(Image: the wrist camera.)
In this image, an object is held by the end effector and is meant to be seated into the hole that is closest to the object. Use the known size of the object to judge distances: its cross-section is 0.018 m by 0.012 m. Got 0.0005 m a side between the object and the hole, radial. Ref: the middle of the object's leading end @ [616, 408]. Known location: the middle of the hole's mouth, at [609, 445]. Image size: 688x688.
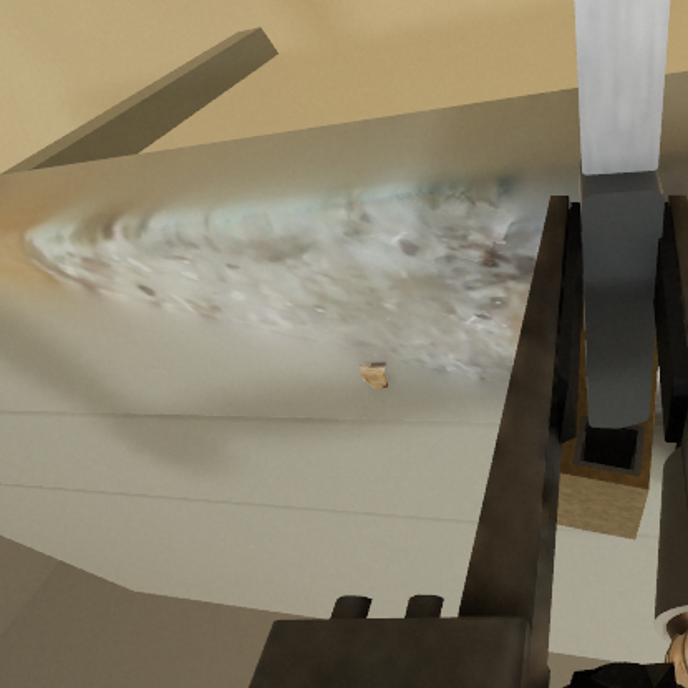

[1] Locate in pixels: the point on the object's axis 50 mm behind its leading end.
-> [618, 313]

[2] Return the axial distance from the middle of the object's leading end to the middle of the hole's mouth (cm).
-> 3.38 cm

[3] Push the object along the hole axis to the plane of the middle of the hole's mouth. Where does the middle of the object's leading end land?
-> [610, 454]

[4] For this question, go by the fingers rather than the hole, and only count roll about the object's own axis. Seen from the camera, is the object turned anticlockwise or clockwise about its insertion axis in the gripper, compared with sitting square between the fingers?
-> Anticlockwise

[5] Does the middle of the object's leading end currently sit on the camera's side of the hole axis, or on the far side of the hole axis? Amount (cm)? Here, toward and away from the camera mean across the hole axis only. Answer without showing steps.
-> camera's side, 0.29 cm

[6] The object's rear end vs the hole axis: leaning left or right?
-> left

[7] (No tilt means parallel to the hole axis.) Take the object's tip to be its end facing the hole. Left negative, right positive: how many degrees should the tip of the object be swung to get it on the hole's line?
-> -4°

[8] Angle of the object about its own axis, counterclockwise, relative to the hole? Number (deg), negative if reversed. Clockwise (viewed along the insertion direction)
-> 14
